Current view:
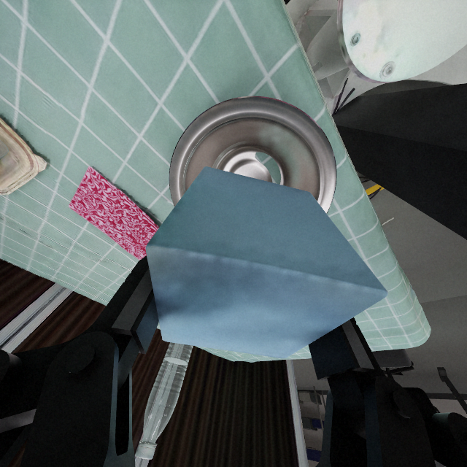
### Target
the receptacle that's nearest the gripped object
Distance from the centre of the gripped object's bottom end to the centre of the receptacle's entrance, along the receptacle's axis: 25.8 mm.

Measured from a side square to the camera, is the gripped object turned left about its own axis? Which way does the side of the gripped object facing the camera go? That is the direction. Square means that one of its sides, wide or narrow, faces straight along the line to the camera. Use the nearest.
No
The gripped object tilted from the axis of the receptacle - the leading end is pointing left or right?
Left
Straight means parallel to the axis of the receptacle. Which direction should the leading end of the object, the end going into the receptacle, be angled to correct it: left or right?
right
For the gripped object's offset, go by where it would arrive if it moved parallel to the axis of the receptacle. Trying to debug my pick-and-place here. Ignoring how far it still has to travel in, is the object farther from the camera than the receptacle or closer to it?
Farther
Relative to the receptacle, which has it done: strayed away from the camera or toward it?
away
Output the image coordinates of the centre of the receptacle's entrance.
[247, 202]
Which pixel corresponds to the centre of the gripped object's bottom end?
[244, 225]
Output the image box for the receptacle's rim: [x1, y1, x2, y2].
[171, 101, 333, 256]
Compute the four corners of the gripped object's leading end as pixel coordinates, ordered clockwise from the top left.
[203, 164], [312, 192], [271, 264], [195, 249]
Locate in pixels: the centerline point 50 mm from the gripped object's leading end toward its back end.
[243, 284]
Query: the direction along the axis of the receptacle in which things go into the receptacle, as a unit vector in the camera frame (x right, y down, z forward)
[0.12, -0.62, 0.78]
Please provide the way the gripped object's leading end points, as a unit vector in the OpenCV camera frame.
[0.06, -0.62, 0.78]
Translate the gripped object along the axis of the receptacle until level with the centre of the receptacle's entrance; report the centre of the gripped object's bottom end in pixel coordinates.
[246, 208]
